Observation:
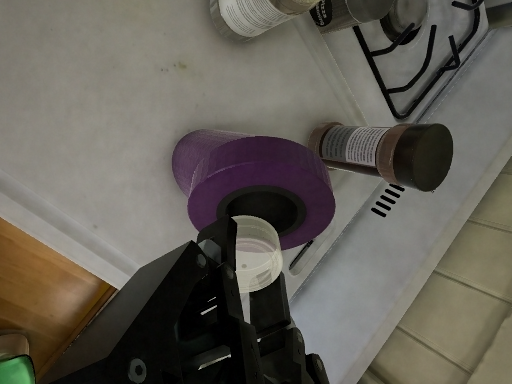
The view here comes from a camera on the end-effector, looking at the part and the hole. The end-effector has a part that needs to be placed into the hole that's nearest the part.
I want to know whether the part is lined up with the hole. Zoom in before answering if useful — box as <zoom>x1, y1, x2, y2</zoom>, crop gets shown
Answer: <zoom>140, 150, 330, 340</zoom>
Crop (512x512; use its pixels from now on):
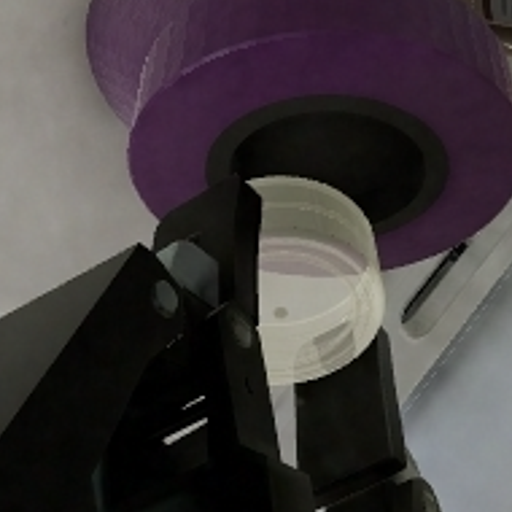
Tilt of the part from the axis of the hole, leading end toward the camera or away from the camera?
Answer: away
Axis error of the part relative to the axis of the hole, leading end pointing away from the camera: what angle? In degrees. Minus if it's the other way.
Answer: +17
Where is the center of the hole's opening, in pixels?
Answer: (327, 176)
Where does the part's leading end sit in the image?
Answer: (277, 255)
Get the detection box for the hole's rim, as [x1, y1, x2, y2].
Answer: [228, 111, 425, 231]
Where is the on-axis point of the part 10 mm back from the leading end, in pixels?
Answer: (279, 287)
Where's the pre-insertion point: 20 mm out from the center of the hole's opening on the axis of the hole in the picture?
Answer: (328, 247)
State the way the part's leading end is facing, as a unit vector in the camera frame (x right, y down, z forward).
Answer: [-0.07, -0.53, 0.85]
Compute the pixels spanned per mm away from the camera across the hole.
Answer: 2.5
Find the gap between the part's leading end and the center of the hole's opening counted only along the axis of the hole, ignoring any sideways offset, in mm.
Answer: 22.7 mm
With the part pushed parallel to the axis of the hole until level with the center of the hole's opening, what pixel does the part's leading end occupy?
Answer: (279, 174)
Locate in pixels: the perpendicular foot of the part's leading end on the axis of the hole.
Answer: (328, 257)
